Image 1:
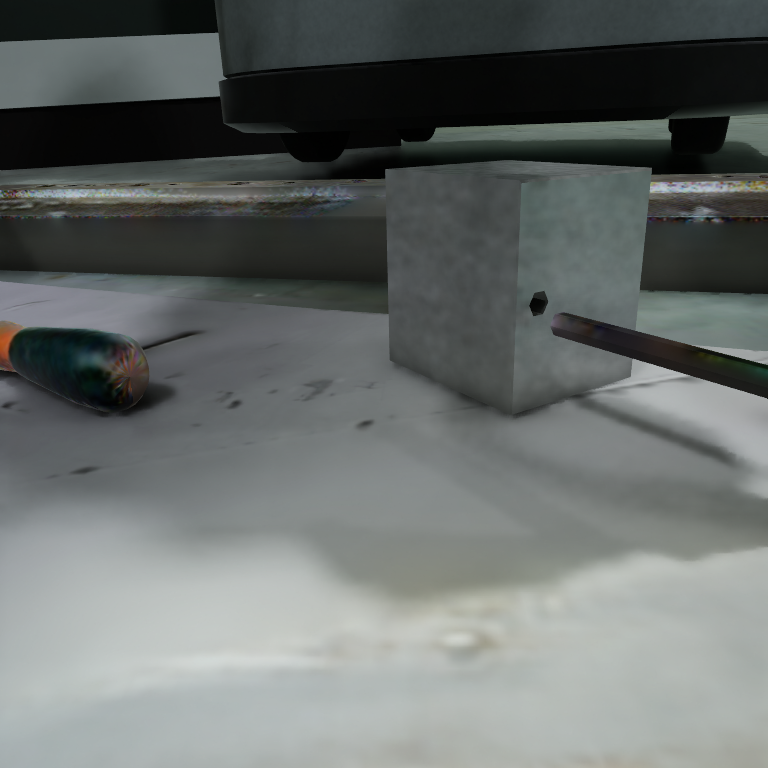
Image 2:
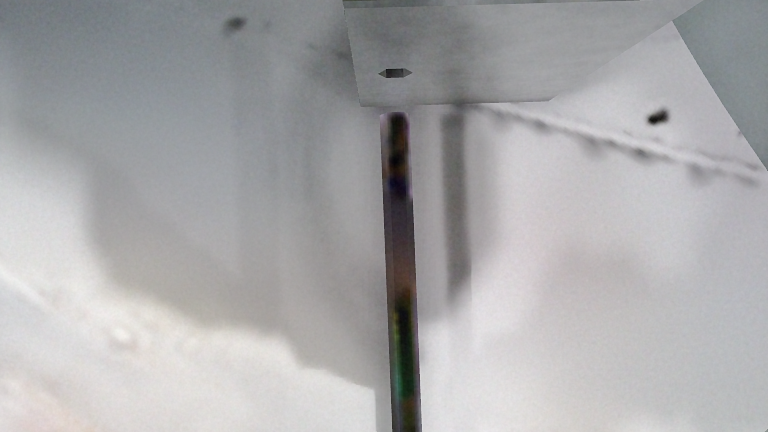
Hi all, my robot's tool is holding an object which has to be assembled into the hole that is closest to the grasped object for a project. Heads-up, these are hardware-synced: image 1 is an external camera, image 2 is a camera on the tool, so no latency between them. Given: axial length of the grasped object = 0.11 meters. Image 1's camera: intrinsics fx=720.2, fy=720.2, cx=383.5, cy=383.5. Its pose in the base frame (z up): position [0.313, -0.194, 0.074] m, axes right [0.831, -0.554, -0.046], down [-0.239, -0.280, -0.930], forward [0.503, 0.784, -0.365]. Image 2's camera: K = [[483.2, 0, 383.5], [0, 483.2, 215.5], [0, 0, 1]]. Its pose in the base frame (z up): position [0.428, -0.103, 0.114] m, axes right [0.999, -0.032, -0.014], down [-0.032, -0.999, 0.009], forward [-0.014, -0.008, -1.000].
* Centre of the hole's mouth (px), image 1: [538, 303]
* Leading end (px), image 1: [558, 323]
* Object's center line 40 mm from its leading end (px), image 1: [724, 370]
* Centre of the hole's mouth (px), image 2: [395, 73]
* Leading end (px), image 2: [394, 114]
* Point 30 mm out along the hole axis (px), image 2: [400, 245]
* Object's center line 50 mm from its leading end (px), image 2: [405, 391]
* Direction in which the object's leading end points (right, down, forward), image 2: [-0.04, -1.00, 0.00]
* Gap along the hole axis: 6 mm
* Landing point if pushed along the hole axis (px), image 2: [393, 78]
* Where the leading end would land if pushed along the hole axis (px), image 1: [537, 317]
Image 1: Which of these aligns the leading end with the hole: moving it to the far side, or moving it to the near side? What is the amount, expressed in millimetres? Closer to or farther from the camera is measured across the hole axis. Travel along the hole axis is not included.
Near side, 1 mm
